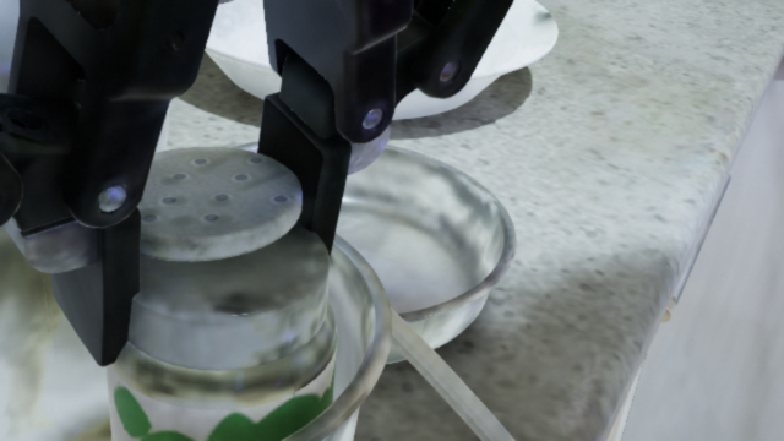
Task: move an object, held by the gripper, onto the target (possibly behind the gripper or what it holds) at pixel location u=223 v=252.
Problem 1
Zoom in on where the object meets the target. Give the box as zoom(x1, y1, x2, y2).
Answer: zoom(30, 31, 440, 441)
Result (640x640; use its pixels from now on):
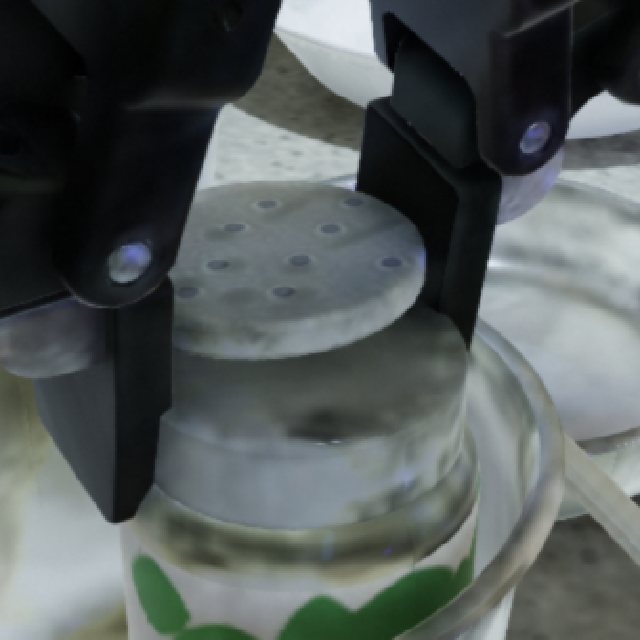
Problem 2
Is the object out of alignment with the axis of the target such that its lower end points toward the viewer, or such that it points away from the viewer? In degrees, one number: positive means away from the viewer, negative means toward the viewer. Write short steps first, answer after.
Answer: If it were straight, the object would be seen about 60° from end-on
It's seen about 61° from end-on
Its top leans 61 - 60 = 1° away from the viewer, so its lower end points toward the viewer
=> -1
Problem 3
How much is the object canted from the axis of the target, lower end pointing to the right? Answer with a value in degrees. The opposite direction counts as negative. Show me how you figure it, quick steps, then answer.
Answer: Lower end at (267, 280)
10 mm back along its center line: (262, 207)
If it were straight, that would be at (266, 208)
The difference has a component of 3.7 px to the left
At about 8.48 px/mm, that's 3.7 / 8.48 = 0.4 mm
Its top leans asin(0.4 / 10) = 2° that way, so its lower end points to the right
=> 2
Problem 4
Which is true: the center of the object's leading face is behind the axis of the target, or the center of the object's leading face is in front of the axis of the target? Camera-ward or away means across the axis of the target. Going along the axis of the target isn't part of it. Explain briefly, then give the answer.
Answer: Lower end at (267, 280), target at (301, 345)
Gap along the axis ≈ 5.3 mm
Pushed straight on, it lands at (267, 316)
Its miss has a component of 29.8 px away from the viewer
Scale that way ≈ 4.28 px/mm
Offset = 29.8 / 4.28 = 7.0 mm
=> behind
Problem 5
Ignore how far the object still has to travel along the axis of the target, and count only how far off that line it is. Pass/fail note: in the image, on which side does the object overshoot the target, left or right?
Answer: Left
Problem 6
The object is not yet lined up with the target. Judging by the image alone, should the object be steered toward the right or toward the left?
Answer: Toward the right
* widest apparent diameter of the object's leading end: 321 px
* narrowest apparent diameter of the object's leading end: 151 px
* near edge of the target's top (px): (304, 446)
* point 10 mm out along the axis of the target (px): (301, 275)
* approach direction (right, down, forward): [-0.09, 0.86, 0.50]
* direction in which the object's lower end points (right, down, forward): [-0.05, 0.87, 0.49]
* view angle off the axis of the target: 57°
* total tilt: 3°
